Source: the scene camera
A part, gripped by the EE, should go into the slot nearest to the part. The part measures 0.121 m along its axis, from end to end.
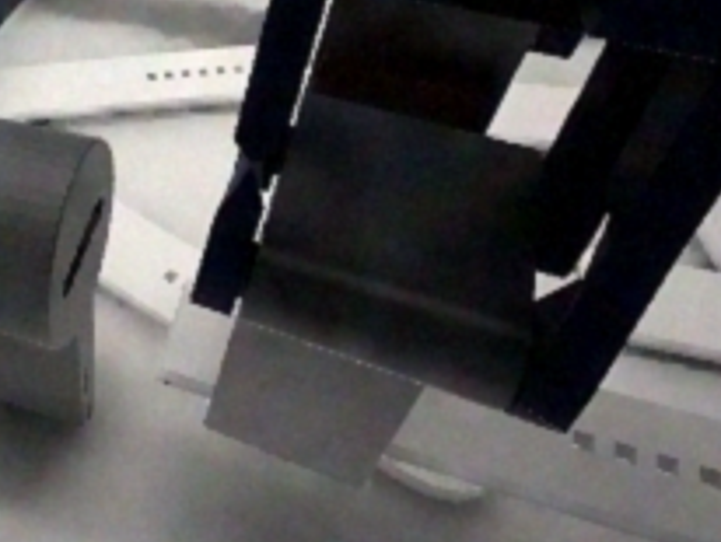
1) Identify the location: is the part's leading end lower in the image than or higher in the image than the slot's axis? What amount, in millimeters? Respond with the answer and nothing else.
lower, 9.7 mm
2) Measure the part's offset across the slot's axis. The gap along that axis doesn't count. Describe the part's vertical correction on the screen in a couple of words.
Move it up
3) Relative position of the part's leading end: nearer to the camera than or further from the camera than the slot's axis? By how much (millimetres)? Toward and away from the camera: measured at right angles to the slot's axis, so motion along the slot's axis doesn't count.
Unclear from this view: somewhere between 2.0 mm nearer and 10.0 mm further. I'd look again from closer, or from another side.
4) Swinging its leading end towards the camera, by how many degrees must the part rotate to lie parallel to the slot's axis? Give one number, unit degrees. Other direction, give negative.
1
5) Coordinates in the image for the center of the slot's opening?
(84, 243)
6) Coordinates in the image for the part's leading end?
(171, 326)
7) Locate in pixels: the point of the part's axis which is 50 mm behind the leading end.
(537, 433)
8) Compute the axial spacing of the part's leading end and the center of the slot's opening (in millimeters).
15.8 mm
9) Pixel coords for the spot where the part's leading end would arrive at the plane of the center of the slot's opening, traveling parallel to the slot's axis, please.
(78, 299)
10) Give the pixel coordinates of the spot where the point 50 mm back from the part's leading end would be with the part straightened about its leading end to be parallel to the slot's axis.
(537, 429)
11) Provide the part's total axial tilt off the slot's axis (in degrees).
1°
